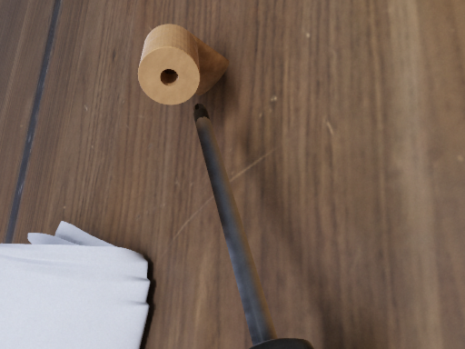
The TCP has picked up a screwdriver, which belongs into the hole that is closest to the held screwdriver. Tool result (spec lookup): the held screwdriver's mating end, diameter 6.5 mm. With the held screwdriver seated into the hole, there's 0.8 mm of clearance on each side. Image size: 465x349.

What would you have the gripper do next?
Swing the screwdriver's back end 8° left and 7° toward the camera, pivoting on its leading end. Move the screwdriver 13 mm left and 8 mm toward the camera. Then push it straight in.
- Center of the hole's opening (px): (169, 77)
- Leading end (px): (198, 105)
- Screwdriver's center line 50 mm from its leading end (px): (220, 185)
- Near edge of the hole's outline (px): (169, 68)
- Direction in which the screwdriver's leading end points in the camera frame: [-0.22, -0.70, 0.68]
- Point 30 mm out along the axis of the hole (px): (167, 109)
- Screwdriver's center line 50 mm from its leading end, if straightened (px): (202, 174)
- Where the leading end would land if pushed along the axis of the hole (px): (197, 94)
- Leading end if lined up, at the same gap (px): (168, 87)
